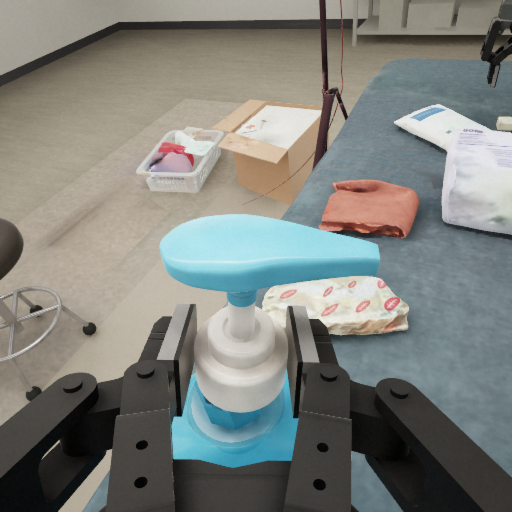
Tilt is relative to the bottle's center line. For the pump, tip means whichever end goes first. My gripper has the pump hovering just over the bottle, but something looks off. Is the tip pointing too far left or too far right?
Too far left.

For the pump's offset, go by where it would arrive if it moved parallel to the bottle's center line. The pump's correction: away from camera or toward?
Away from the camera.

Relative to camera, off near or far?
Near

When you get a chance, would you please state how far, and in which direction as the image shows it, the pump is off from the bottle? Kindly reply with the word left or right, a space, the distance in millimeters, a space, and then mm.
right 6 mm
